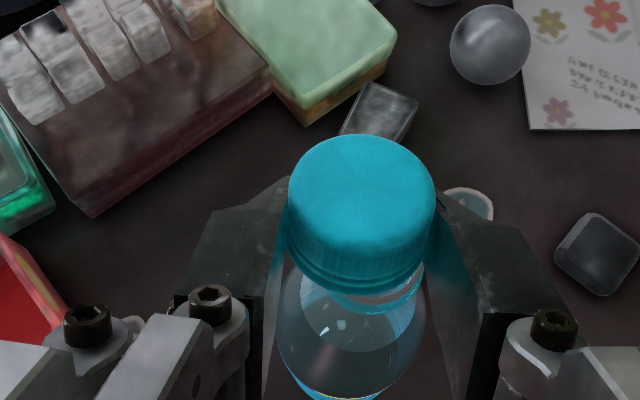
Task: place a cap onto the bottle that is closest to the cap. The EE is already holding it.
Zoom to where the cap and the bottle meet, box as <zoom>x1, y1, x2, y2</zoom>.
<zoom>230, 120, 450, 340</zoom>
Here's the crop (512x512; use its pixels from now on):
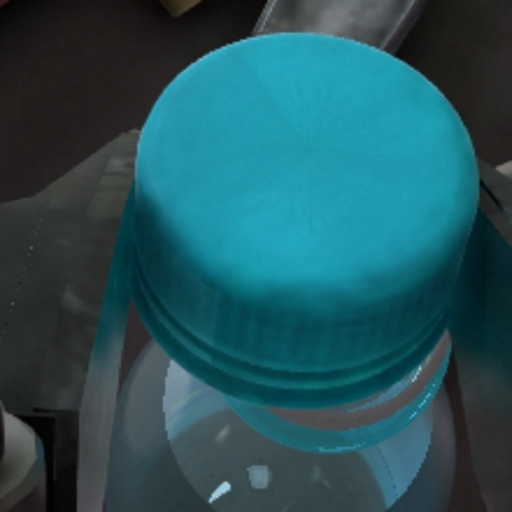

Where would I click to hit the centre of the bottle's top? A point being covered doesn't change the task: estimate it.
(339, 289)

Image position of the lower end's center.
(291, 258)

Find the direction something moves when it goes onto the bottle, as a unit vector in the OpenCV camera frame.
[-0.01, 0.36, 0.93]

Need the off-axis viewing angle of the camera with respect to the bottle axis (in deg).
17°

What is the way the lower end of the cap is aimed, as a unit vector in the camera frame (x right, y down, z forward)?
[-0.04, 0.57, 0.82]

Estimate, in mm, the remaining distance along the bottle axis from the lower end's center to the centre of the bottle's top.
14 mm

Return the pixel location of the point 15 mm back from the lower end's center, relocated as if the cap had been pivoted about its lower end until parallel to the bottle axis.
(303, 205)

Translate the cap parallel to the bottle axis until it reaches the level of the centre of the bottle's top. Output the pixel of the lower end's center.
(283, 297)

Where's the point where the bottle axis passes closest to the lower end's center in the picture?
(354, 250)

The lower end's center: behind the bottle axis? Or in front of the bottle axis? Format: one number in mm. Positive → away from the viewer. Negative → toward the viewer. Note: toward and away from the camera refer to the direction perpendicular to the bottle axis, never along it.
-3

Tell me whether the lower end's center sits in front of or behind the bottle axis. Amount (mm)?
in front, 3 mm

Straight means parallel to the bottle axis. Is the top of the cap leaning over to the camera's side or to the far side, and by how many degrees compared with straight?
To the far side, 14 degrees.

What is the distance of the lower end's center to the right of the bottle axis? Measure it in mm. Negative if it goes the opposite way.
-6

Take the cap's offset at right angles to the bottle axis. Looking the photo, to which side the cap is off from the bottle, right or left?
Left
